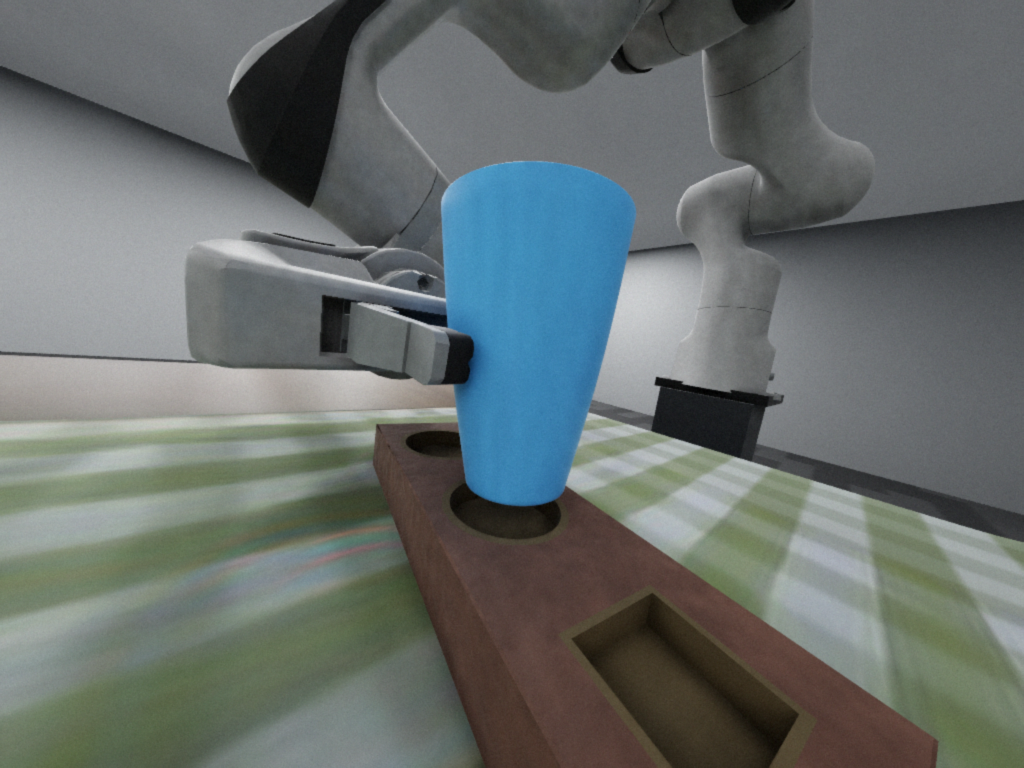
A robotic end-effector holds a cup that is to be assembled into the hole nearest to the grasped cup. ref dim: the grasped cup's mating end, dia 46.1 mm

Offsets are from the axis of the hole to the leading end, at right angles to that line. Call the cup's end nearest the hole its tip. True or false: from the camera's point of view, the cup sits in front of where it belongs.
False
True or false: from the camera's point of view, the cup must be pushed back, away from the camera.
False
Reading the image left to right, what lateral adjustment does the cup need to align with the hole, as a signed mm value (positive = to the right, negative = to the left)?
-2.6 mm
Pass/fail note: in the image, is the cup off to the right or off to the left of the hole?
Off to the right
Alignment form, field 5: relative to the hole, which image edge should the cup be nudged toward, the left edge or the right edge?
Left edge
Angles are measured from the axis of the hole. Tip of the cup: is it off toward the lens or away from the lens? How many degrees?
Toward the lens, 2.5°
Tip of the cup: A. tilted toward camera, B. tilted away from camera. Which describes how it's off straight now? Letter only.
A
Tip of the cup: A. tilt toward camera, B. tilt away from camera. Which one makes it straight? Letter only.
B
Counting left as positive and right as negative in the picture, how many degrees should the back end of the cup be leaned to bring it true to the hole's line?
-3.8°
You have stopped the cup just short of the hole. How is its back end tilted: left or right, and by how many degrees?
Left, 3.8°
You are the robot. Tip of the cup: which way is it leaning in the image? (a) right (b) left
a
